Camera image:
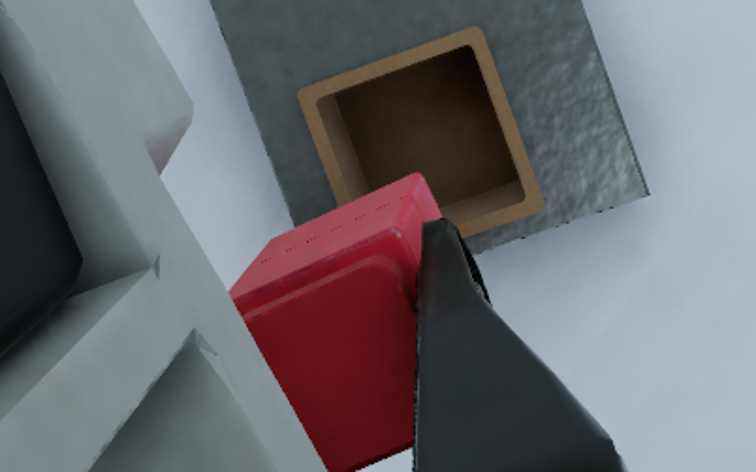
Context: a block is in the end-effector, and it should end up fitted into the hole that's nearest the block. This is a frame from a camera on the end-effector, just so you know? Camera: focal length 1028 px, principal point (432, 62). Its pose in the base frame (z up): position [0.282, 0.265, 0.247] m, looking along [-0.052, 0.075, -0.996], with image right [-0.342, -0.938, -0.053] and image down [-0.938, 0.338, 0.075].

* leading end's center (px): (380, 282)
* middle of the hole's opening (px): (420, 149)
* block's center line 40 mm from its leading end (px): (345, 373)
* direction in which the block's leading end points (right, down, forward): [0.08, -0.11, 0.99]
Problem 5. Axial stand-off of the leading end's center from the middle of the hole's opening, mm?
Can't tell exactly from nearly end-on: roughly 22 to 45 mm. A look from the side would help.
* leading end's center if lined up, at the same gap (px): (409, 176)
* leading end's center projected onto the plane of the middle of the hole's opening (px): (395, 241)
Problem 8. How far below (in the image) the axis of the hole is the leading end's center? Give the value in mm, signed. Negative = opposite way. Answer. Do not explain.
19.6
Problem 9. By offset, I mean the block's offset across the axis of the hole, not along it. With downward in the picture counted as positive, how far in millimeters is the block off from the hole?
+19.6 mm
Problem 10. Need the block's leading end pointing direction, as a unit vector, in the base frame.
[0.03, -0.04, -1.00]
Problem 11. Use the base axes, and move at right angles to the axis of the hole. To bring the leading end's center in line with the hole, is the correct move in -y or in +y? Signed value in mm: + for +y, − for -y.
-11.8
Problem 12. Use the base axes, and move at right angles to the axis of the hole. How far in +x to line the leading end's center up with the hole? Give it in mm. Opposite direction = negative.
16.6
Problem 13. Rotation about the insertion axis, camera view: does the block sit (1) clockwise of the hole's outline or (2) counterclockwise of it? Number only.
2
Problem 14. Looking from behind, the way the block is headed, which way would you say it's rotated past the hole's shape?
Counterclockwise.
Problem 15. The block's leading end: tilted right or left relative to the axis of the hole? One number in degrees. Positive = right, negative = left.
1
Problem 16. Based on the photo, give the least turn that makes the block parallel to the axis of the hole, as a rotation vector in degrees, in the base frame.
[2, 2, 0]
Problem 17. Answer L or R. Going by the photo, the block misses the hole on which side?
L
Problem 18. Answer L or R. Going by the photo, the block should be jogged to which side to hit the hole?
R
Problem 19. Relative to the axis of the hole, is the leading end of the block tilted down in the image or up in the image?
up
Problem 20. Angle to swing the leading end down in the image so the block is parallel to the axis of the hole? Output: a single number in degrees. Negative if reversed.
2
